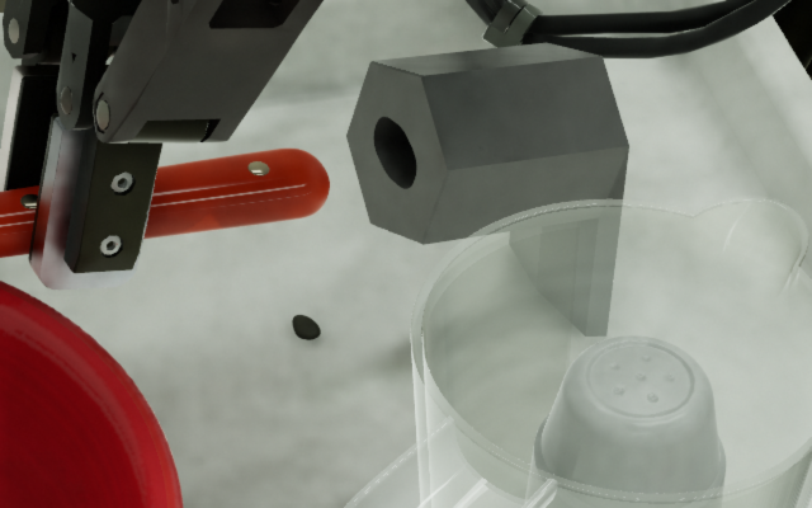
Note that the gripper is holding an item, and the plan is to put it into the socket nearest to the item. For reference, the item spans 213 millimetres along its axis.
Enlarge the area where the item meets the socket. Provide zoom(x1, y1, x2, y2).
zoom(90, 0, 540, 450)
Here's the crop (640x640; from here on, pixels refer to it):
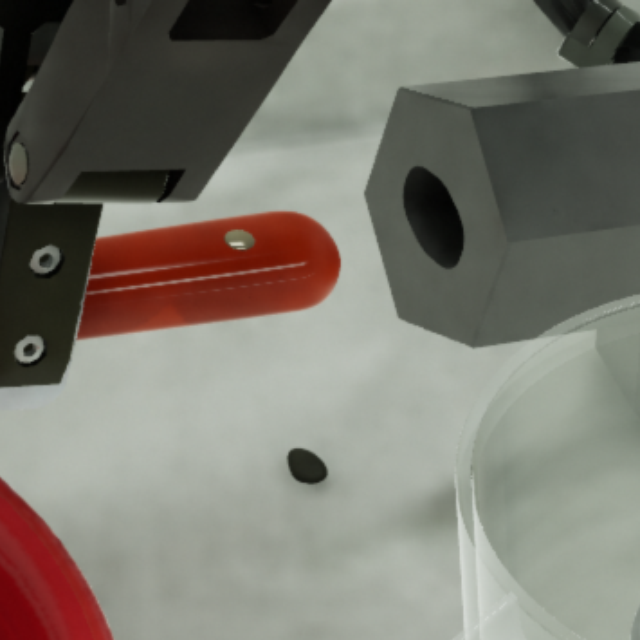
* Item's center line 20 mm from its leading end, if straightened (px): [218, 269]

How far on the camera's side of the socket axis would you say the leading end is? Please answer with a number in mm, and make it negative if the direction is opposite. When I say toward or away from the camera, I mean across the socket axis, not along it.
1
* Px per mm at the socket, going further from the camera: 3.3
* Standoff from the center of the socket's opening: 18 mm
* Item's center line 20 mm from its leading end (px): [212, 271]
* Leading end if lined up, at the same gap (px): [329, 230]
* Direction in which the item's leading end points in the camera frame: [0.90, -0.15, 0.40]

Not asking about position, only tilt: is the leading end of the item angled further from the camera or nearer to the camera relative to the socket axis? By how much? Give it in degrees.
7 degrees nearer

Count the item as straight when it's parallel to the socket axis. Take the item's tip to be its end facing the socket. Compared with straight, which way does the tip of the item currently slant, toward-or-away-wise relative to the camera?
Toward the camera
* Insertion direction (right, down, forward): [0.85, -0.13, 0.51]

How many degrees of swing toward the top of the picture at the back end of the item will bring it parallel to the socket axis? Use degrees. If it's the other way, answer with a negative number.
1
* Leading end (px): [335, 253]
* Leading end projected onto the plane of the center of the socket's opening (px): [438, 239]
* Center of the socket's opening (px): [433, 217]
